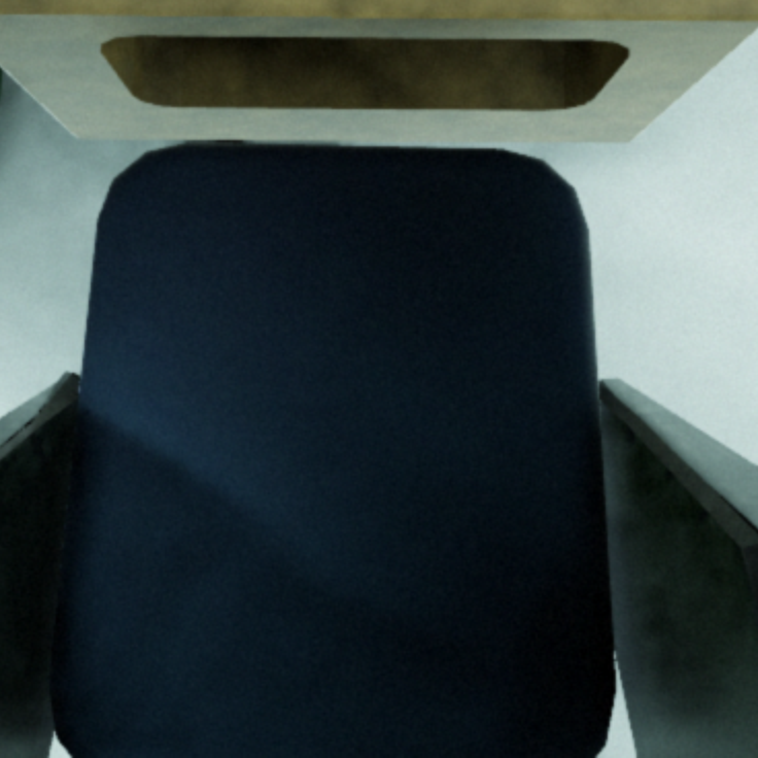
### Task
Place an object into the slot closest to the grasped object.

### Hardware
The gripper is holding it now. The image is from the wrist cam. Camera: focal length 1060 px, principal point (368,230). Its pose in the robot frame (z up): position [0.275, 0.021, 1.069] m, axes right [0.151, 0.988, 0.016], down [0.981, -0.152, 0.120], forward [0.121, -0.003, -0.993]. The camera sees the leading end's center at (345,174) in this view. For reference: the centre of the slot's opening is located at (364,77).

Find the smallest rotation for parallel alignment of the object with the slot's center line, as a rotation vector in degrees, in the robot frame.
[2, 11, 1]
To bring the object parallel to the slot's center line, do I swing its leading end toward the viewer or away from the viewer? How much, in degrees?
Toward, 11°
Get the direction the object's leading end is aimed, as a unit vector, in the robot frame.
[-0.88, 0.16, -0.44]
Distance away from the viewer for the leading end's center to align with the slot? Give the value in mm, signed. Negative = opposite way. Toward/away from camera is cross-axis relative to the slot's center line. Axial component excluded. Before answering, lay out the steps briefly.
Leading end at (345,174), slot at (364,77)
Gap along the axis ≈ 12.2 mm
Pushed straight in, it lands at (346,93)
Its miss has a component of 16.5 px away from the viewer
Scale that way ≈ 1.98 px/mm
Offset = 16.5 / 1.98 = 8.3 mm
Final answer: -8.3
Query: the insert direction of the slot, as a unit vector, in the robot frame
[-0.95, 0.15, -0.27]
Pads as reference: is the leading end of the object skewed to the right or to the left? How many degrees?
Right, 1°
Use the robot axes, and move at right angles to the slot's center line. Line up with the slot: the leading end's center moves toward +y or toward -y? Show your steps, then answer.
Move to the right ≈ 2.6 mm, along [0.16, 0.99, 0.00]
Move away from the viewer ≈ -8.3 mm, along [0.27, -0.04, -0.96]
y: 2.6 × 0.99 + -8.3 × -0.04 = 2.9 mm
Final answer: +y
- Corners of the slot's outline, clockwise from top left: (88,35), (643,40), (583,110), (140,107)
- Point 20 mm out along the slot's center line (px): (364,218)
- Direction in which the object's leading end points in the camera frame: [0.01, -0.94, 0.33]
